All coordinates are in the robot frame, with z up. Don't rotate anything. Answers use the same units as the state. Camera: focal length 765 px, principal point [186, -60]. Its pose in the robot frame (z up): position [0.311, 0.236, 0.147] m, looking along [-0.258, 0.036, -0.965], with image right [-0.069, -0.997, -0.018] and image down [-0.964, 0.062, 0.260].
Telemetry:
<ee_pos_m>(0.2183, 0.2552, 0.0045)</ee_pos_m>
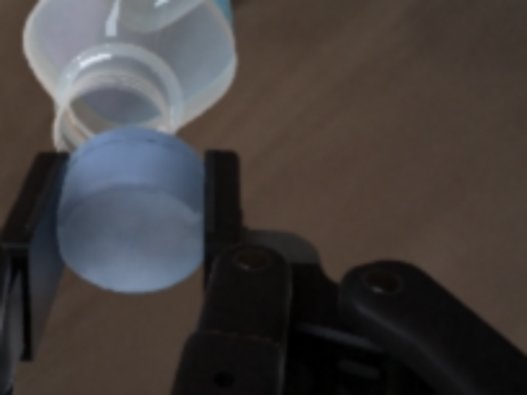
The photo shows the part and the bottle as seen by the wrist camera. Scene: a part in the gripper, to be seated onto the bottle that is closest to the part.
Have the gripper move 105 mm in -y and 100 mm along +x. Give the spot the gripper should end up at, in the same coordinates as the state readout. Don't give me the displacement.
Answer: (0.3183, 0.1502, 0.0045)
